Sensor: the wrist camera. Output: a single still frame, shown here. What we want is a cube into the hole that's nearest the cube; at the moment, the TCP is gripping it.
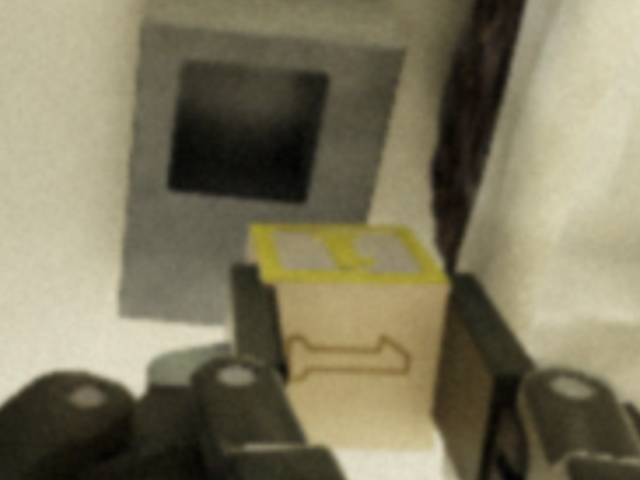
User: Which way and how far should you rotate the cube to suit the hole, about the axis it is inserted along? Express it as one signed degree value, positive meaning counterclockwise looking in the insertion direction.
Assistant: -5°
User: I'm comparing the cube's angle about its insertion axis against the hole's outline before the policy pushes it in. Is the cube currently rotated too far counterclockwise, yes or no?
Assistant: Yes.
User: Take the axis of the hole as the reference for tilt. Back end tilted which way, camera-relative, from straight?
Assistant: Toward the camera.
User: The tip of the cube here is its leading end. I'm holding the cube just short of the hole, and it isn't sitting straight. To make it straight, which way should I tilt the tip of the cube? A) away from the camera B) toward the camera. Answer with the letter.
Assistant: B
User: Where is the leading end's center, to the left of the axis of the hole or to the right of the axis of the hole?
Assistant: right
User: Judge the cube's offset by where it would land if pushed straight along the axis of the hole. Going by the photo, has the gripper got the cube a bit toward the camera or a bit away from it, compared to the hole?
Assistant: A bit away from the camera, 18.1 mm.
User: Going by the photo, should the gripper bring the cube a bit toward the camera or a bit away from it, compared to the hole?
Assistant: A bit toward the camera, 18.1 mm.
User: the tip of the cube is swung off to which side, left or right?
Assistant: left
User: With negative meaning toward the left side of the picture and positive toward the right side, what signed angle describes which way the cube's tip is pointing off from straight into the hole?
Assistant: -3°
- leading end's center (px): (324, 300)
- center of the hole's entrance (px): (245, 134)
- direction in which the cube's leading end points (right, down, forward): [0.00, -0.29, 0.96]
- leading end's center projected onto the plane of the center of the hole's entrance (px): (309, 201)
